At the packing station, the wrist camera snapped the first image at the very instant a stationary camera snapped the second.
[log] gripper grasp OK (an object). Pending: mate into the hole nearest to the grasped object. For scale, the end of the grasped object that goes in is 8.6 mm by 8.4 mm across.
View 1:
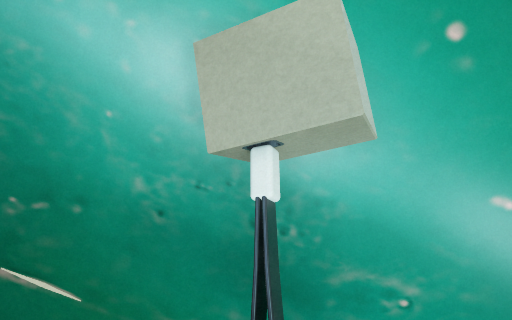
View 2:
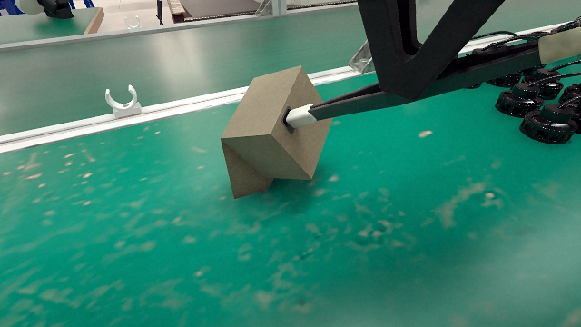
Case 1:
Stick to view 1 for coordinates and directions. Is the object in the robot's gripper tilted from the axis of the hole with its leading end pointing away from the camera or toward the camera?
Away
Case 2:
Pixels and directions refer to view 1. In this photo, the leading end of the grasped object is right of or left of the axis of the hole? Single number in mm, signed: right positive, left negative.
0.3
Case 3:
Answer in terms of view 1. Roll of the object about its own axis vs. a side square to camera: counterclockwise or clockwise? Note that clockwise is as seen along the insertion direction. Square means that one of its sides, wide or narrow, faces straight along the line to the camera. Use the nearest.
Counterclockwise
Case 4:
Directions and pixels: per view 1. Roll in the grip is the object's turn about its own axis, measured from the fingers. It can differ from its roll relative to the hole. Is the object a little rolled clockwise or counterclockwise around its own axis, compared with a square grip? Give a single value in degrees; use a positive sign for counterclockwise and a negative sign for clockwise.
24.9
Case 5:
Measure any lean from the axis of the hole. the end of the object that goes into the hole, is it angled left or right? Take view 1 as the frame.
right
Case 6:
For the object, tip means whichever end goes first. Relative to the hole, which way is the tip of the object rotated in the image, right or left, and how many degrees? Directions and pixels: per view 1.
Right, 7.8 degrees
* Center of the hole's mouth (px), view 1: [263, 146]
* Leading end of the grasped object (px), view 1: [264, 148]
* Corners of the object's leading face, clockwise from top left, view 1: [248, 146], [270, 142], [280, 150], [259, 153]
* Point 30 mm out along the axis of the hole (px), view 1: [277, 231]
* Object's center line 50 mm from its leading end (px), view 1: [267, 301]
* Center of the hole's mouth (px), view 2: [290, 120]
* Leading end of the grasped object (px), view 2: [291, 119]
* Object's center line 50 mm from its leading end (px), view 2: [364, 99]
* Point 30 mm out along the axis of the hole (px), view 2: [335, 114]
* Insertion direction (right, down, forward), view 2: [-0.79, 0.00, 0.61]
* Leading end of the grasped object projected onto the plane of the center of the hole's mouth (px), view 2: [290, 119]
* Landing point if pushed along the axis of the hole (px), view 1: [264, 145]
